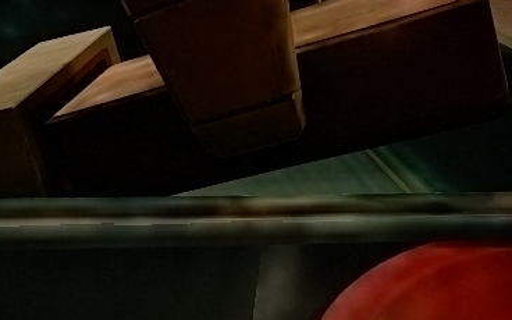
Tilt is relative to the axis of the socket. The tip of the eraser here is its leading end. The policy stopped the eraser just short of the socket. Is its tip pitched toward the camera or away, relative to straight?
Its tip is pitched away from the camera.

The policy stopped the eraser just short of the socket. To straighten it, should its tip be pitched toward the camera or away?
Its tip should be pitched toward the camera.

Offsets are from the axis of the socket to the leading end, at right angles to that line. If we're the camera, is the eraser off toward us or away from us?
toward us

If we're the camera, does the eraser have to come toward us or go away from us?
away from us

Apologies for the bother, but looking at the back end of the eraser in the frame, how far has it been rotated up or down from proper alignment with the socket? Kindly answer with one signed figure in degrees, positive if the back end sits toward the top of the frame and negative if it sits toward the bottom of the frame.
+4°
